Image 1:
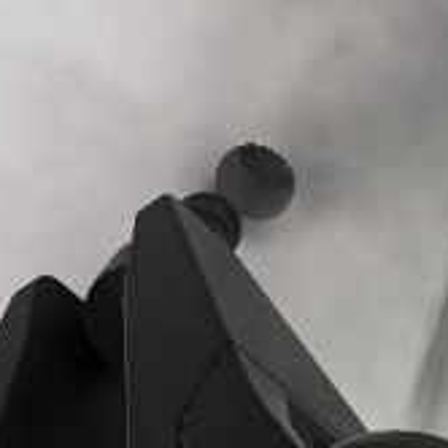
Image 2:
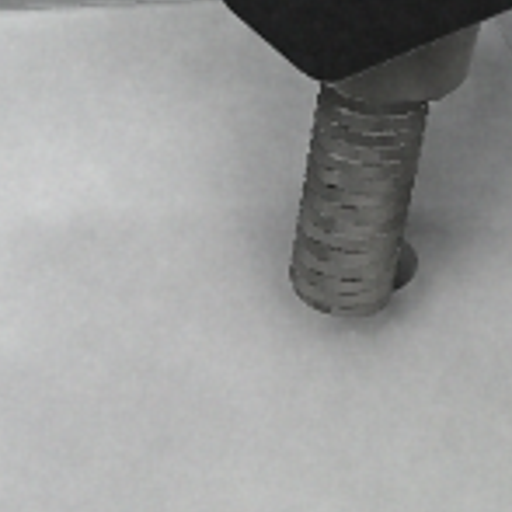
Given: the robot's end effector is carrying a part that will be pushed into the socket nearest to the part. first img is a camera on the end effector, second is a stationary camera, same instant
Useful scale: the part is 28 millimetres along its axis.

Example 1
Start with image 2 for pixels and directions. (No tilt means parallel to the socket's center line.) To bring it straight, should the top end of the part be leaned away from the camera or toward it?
Lean it 6 degrees toward the camera.

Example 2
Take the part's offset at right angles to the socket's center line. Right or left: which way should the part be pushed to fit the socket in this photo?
It should be pushed to the right.

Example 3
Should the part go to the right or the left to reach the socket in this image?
The right

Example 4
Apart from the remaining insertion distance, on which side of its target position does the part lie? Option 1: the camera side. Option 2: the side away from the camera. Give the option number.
1

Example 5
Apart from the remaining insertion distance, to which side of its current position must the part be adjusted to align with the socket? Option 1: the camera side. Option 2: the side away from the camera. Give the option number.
2

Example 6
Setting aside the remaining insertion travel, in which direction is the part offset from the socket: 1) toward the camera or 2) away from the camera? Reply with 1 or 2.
1
